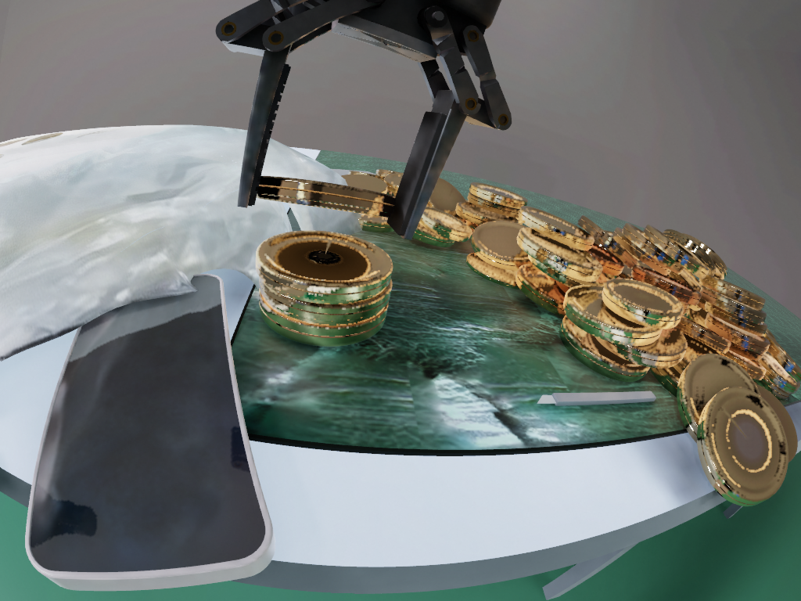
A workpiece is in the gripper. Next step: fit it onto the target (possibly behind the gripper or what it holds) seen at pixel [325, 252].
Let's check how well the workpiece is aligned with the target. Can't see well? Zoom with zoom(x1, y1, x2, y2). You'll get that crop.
zoom(180, 100, 480, 400)
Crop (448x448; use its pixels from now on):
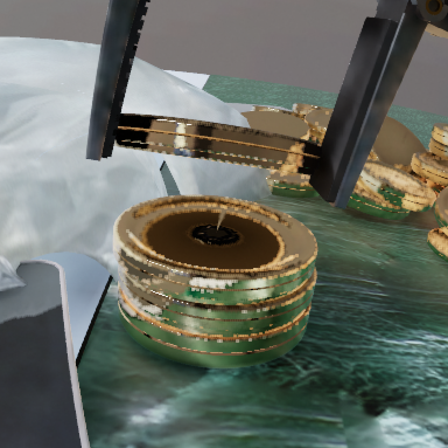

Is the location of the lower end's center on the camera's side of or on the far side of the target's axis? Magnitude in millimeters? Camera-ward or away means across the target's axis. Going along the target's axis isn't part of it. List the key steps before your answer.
Lower end at x=213, y=158, target at x=216, y=227
Gap along the axis ≈ 23.3 mm
Pushed straight on, it lands at x=206, y=220
Its miss has a component of 6.3 px away from the camera
Scale that way ≈ 1.02 px/mm
Offset = 6.3 / 1.02 = 6.2 mm
Final answer: Far side, 6.2 mm

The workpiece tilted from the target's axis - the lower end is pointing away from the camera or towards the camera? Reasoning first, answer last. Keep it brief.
If it were straight, the workpiece would be seen about 75° from end-on
It's seen about 89° from end-on
Its upper end leans 89 - 75 = 14° away from the camera, so its lower end points towards the camera
Final answer: Towards

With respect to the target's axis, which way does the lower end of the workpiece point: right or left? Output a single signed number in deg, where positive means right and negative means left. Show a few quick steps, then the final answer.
Lower end at x=213, y=158
10 mm back along its center line: x=218, y=130
If it were straight, that would be at x=217, y=131
The difference has a component of 1.0 px right
At about 2.86 px/mm, that's 1.0 / 2.86 = 0.3 mm
Its upper end leans asin(0.3 / 10) = 2° that way, so its lower end points left
Final answer: -2

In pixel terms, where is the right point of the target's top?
x=317, y=238

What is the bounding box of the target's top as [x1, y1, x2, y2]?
[113, 193, 316, 275]

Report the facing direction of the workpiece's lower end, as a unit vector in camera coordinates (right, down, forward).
[-0.18, 0.95, 0.24]

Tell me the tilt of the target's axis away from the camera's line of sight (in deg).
68 deg

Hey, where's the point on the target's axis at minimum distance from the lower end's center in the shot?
x=224, y=164

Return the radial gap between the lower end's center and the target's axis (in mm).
7.3 mm
